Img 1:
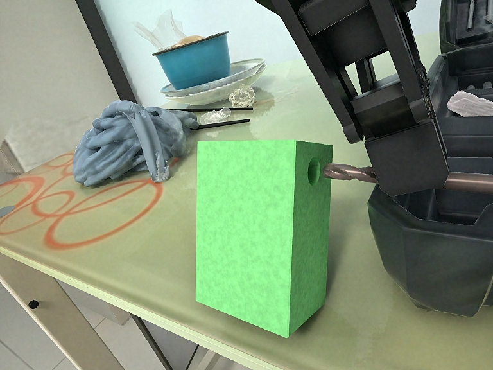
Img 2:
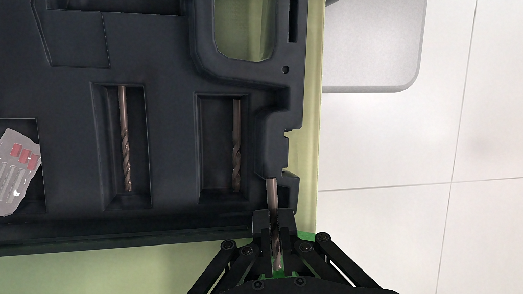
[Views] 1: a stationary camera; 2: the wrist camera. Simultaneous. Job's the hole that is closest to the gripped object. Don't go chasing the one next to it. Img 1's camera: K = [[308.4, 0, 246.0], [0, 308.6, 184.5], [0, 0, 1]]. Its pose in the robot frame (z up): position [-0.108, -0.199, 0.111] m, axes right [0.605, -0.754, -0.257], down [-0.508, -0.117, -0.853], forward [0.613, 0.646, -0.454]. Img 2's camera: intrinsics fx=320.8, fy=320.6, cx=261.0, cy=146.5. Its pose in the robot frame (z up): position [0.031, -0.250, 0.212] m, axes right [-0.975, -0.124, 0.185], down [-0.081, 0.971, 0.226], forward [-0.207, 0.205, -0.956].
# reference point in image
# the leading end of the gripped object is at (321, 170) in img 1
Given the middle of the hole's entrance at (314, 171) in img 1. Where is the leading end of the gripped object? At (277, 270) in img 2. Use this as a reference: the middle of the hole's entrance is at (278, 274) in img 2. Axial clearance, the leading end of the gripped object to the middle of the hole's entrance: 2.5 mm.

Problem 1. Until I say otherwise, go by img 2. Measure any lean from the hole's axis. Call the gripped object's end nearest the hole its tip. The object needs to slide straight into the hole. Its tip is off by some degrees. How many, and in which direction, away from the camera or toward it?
4 degrees, toward the camera.
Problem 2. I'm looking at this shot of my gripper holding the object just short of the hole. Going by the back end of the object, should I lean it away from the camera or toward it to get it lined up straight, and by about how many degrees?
Toward the camera, 4°
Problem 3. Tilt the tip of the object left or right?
Left
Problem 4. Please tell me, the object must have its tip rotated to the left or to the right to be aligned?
To the left.
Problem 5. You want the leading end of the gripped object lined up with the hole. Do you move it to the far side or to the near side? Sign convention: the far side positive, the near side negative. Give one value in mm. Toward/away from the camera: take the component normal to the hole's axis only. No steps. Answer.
0.3
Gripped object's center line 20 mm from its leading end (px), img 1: (381, 175)
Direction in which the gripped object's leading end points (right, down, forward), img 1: [-0.87, -0.11, 0.48]
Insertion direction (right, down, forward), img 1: [-0.81, -0.07, 0.59]
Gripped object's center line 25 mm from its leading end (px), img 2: (274, 228)
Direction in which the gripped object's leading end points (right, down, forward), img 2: [0.07, 0.99, 0.14]
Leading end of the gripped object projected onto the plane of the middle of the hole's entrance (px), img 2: (277, 274)
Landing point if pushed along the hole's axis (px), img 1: (314, 170)
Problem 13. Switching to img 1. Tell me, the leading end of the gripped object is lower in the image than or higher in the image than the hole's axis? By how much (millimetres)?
0.5 mm higher
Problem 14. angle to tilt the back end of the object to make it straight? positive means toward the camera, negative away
+7°
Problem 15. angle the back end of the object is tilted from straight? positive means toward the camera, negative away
-7°
